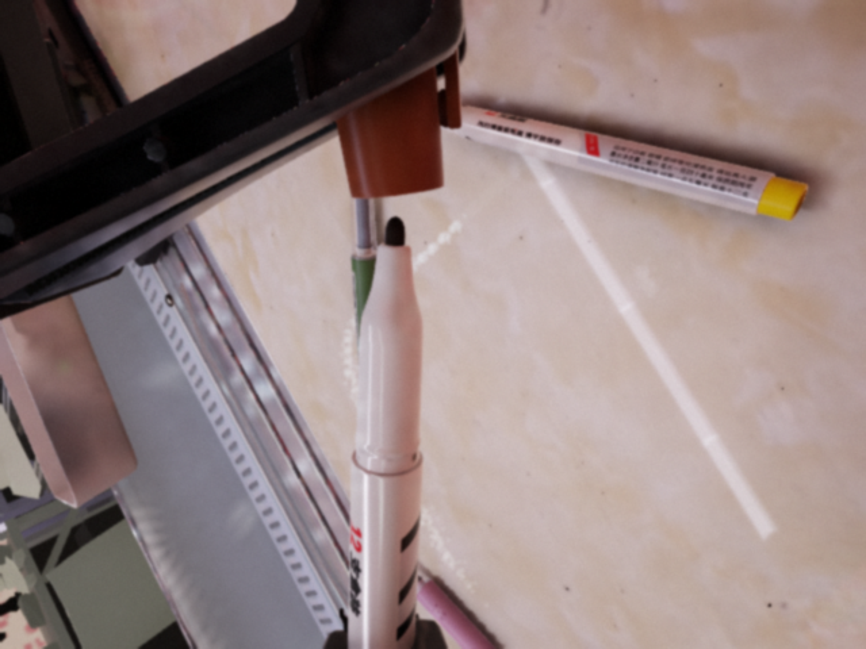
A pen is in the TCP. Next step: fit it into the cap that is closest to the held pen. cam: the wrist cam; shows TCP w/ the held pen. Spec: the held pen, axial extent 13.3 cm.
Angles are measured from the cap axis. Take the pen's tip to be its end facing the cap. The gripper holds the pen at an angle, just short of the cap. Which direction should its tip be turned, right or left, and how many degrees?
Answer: Left, 10 degrees
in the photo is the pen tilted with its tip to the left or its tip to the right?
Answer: right
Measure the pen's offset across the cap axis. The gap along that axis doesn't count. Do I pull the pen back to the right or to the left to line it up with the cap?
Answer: right
